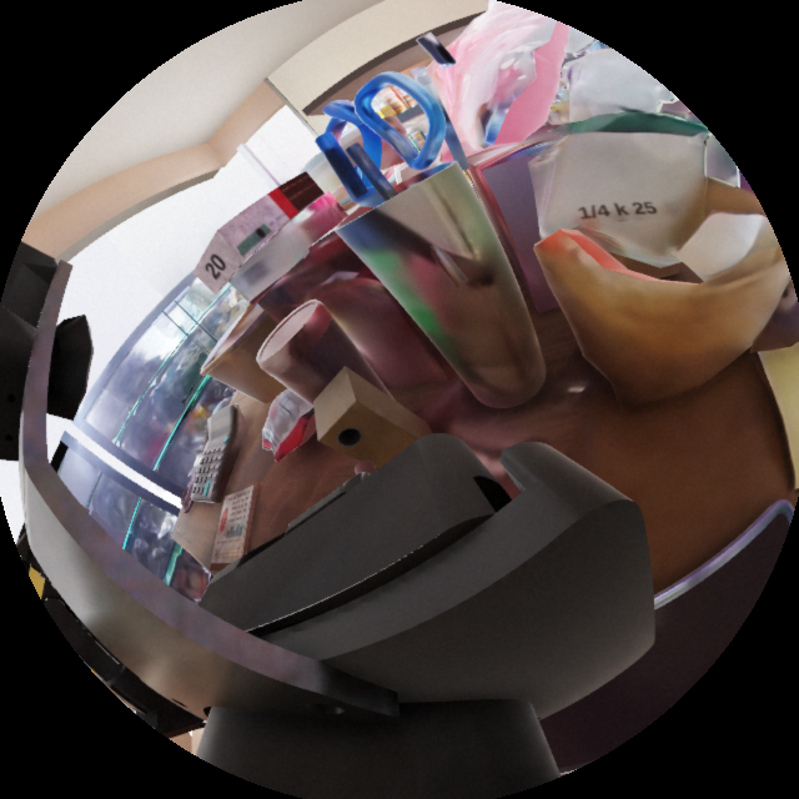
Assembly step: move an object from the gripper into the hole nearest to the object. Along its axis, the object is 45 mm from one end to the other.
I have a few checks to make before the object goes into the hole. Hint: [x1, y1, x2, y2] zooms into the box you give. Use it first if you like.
[310, 390, 440, 520]
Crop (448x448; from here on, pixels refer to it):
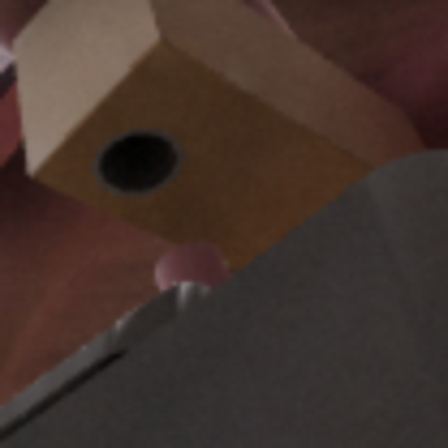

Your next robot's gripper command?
Tilt the object's back end 6° to the left and 4° toward the viewer, pivoting on its leading end. Move the object 2.9 mm to the left and 7.3 mm toward the viewer. Then slide it straight in.

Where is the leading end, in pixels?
(187, 264)

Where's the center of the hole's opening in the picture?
(138, 163)

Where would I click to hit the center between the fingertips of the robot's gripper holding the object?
(228, 352)

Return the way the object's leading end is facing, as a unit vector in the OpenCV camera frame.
[-0.41, -0.59, 0.69]

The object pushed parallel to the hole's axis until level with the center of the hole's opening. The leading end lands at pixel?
(166, 191)
